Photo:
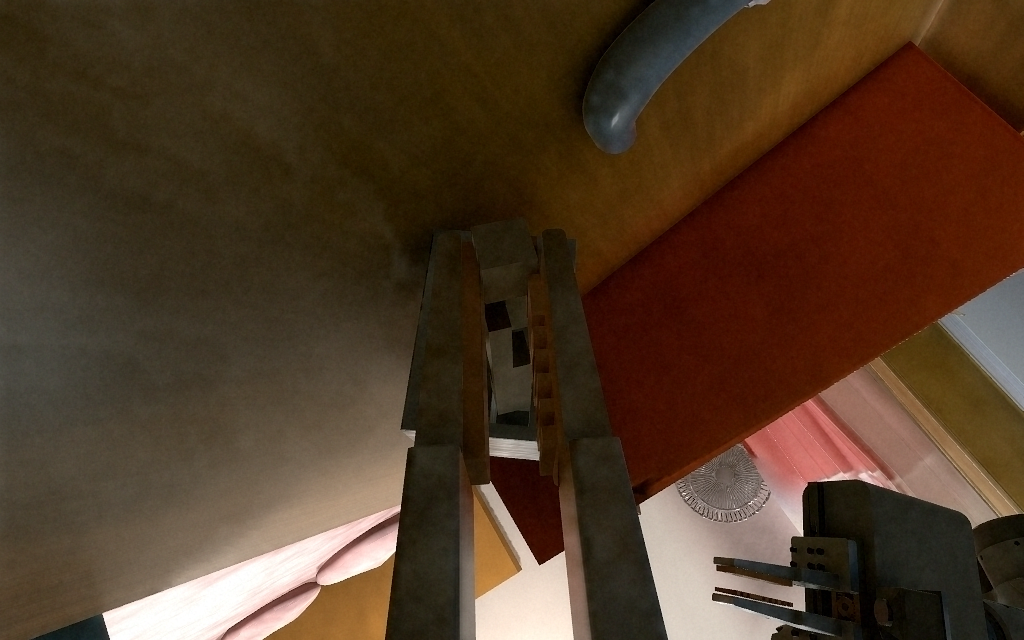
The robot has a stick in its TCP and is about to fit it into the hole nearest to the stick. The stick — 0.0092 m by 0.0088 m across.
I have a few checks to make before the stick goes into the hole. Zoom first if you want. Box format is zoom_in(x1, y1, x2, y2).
zoom_in(440, 340, 550, 450)
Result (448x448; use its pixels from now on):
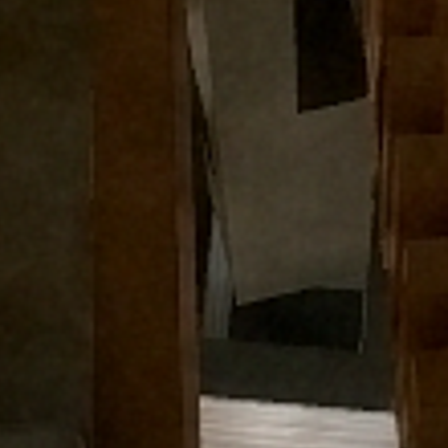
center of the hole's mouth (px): [288, 267]
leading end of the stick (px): [287, 230]
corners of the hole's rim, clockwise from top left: [216, 185], [374, 199], [361, 351], [200, 337]
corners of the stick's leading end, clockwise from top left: [208, 187], [336, 157], [368, 273], [237, 305]
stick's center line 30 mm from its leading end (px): [279, 49]
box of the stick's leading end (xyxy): [208, 157, 368, 305]
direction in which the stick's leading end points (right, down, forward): [0.01, 0.47, 0.88]
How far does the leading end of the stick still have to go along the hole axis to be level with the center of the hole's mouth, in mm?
Can't tell exactly from nearly end-on: roughly 0 to 15 mm. A side view would settle it.
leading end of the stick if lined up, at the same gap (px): [287, 261]
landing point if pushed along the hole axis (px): [287, 236]
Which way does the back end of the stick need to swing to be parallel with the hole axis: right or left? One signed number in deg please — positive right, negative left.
0
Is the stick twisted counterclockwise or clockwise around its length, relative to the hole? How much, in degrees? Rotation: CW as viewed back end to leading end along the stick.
counterclockwise, 19°
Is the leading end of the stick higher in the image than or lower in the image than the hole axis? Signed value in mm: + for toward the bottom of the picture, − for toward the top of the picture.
-2.2
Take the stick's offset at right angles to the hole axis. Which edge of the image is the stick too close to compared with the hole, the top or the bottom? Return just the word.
top
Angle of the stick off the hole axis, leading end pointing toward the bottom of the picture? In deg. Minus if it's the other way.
7
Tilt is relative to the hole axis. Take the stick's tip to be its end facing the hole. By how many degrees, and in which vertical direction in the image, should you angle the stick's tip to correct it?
7° up
